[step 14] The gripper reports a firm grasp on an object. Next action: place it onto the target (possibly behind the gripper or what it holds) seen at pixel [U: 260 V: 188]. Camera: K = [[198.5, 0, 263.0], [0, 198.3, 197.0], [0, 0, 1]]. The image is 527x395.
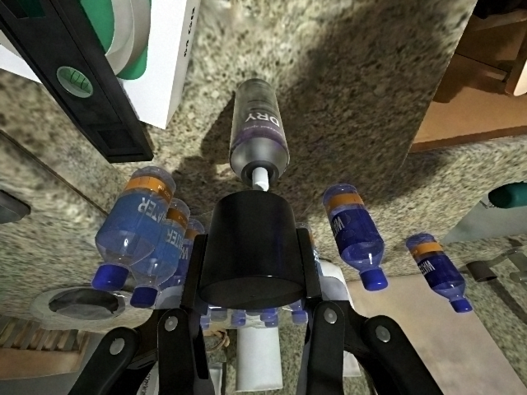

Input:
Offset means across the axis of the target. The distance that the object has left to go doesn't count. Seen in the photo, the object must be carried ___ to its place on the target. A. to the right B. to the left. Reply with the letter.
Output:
A
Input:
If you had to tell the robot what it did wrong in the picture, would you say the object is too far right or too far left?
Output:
I'd say it's too far left.
